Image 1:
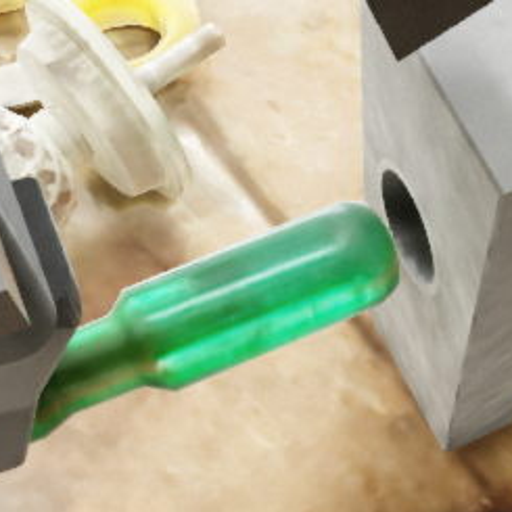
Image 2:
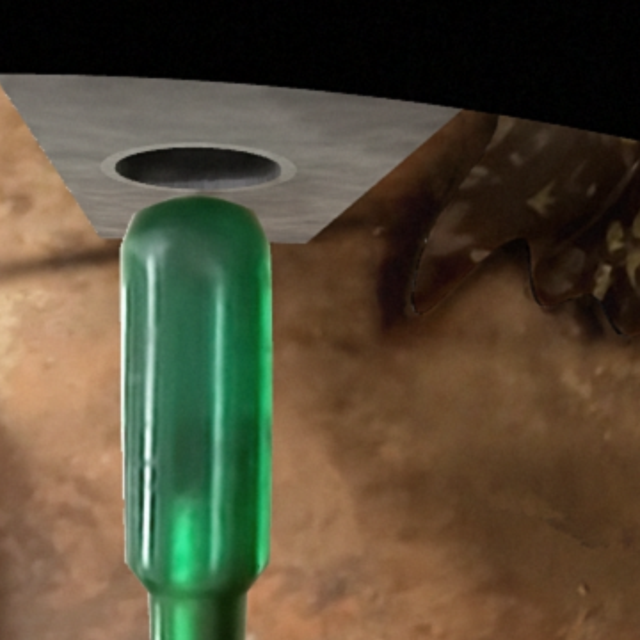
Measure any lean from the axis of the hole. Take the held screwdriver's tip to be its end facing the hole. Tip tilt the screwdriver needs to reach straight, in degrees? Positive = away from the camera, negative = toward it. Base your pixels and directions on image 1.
-2°
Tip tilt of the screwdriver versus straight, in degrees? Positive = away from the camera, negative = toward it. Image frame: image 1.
+2°
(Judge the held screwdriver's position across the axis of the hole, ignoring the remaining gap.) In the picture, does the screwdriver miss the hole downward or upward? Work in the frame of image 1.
It misses downward in the picture.
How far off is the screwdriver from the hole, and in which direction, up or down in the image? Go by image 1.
1.0 mm down
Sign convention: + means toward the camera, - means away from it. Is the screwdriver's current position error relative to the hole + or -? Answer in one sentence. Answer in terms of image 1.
The error is -.
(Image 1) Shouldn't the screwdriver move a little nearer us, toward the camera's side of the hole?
Yes
